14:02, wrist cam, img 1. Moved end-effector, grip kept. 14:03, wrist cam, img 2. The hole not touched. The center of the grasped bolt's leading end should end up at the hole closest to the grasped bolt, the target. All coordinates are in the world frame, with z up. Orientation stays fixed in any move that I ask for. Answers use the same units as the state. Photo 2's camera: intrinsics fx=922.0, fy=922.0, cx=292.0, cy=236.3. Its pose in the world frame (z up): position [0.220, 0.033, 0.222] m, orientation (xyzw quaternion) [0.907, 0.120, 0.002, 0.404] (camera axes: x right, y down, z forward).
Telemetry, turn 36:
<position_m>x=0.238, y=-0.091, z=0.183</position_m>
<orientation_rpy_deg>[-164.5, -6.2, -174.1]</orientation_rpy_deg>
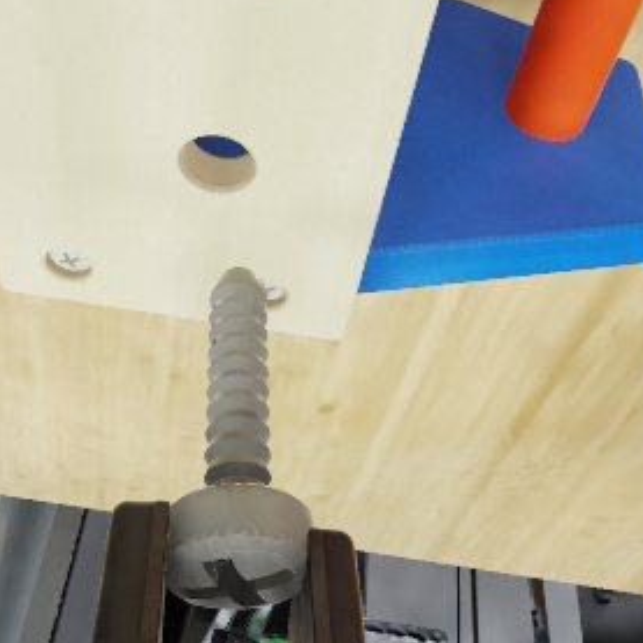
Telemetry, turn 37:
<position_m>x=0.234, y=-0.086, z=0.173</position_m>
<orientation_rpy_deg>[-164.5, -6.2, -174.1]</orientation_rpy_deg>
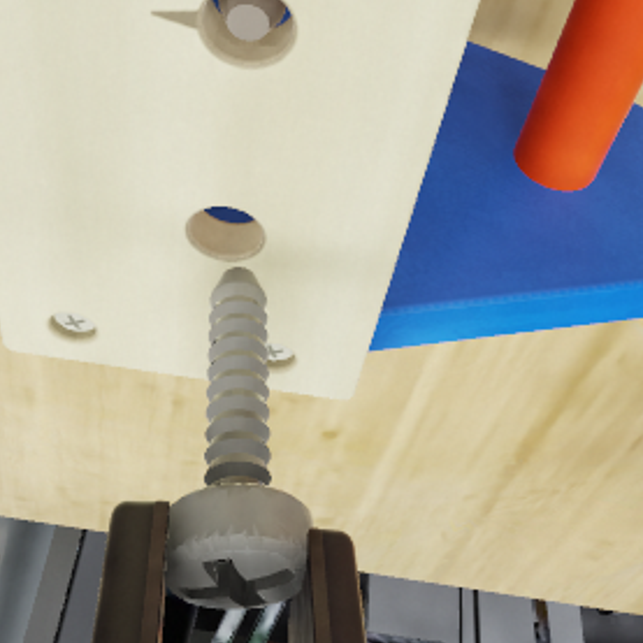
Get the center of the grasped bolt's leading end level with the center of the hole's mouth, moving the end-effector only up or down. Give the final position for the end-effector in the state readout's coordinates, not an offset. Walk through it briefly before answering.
Now at x=0.234, y=-0.086, z=0.173
Move by x=0.000, y=0.000, z=-0.005
x: 0.234 + 0.000 = 0.234
y: -0.086 + 0.000 = -0.086
z: 0.173 - 0.005 = 0.168
Answer: x=0.234, y=-0.086, z=0.168
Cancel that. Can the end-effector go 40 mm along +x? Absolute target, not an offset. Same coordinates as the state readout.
x=0.274, y=-0.086, z=0.173
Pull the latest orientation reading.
[-164.5, -6.2, -174.1]
